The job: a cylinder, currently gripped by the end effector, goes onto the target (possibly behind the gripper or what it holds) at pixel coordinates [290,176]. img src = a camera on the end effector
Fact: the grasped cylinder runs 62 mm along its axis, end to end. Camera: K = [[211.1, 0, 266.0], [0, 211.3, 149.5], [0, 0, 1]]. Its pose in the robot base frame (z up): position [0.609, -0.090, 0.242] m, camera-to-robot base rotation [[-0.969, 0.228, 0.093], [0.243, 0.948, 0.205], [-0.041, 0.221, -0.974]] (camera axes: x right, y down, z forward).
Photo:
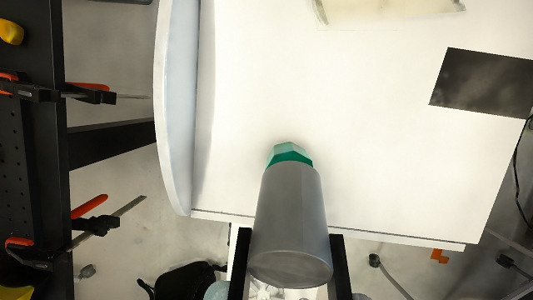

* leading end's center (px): (290, 182)
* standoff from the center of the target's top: 13.0 mm
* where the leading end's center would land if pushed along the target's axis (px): (289, 175)

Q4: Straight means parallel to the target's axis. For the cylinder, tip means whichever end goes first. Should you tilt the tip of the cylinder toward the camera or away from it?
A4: away

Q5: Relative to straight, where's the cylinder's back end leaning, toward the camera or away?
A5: It's leaning away from the camera.

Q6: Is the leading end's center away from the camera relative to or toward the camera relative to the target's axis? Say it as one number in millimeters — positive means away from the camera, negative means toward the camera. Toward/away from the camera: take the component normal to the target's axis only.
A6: -0.1

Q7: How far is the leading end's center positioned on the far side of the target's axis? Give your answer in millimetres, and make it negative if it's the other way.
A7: -0.1

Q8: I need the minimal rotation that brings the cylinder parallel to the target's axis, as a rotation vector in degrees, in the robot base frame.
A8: [24, -10, 0]

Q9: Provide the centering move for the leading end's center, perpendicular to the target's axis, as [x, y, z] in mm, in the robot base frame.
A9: [-0.2, 0.1, 0.0]
